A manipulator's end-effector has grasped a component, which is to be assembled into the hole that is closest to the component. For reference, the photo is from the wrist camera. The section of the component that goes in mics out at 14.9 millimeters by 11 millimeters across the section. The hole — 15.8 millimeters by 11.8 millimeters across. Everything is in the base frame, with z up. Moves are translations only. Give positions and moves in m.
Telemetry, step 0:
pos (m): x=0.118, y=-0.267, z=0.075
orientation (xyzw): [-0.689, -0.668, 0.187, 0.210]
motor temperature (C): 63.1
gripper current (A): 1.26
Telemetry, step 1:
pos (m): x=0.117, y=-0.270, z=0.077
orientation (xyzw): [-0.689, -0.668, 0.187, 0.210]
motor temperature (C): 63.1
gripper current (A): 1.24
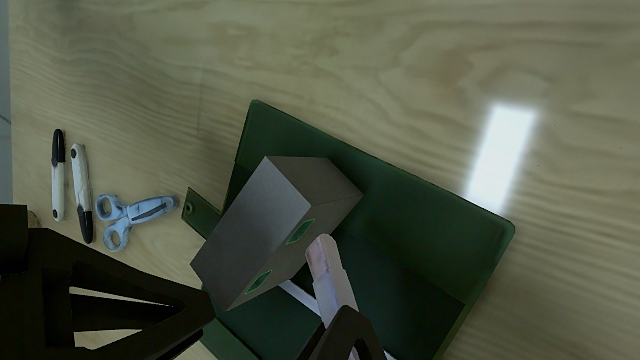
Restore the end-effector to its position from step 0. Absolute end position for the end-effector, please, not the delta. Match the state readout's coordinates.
x=0.118, y=-0.267, z=0.075
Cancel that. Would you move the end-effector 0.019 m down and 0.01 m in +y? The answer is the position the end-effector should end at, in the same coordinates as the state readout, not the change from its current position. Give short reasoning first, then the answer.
Now at x=0.117, y=-0.270, z=0.077
Move by x=0.000, y=0.010, z=-0.019
x: 0.117 + 0.000 = 0.117
y: -0.270 + 0.010 = -0.260
z: 0.077 - 0.019 = 0.058
Final answer: x=0.117, y=-0.260, z=0.058
